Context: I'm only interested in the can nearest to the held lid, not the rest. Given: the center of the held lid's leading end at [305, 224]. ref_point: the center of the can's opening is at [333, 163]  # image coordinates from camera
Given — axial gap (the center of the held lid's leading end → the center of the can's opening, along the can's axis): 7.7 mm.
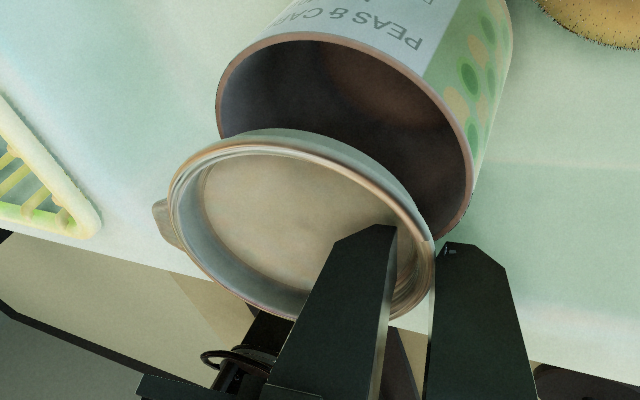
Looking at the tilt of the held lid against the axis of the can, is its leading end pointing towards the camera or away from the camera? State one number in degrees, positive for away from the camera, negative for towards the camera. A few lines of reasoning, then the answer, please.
If it were straight, the held lid would be seen about 57° from end-on
It's seen about 50° from end-on
Its tail end leans 57 - 50 = 7° towards the camera, so its leading end points away from the camera
Answer: 7
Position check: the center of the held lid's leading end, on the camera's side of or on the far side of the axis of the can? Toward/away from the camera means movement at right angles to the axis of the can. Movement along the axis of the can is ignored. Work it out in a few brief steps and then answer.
Leading end at [305, 224], can at [333, 163]
Gap along the axis ≈ 7.7 mm
Pushed straight in, it lands at [317, 203]
Its miss has a component of 42.6 px away from the camera
Scale that way ≈ 2.56 px/mm
Offset = 42.6 / 2.56 = 16.6 mm
Answer: far side
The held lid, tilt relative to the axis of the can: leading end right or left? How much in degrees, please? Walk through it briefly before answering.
Leading end at [305, 224]
10 mm back along its center line: [293, 255]
If it were straight, that would be at [287, 255]
The difference has a component of 5.0 px right
At about 4.23 px/mm, that's 5.0 / 4.23 = 1.2 mm
Its tail end leans asin(1.2 / 10) = 7° that way, so its leading end points left
Answer: 7° left
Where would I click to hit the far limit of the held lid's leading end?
[273, 279]
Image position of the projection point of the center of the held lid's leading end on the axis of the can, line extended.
[319, 185]
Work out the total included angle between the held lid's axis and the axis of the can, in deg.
10
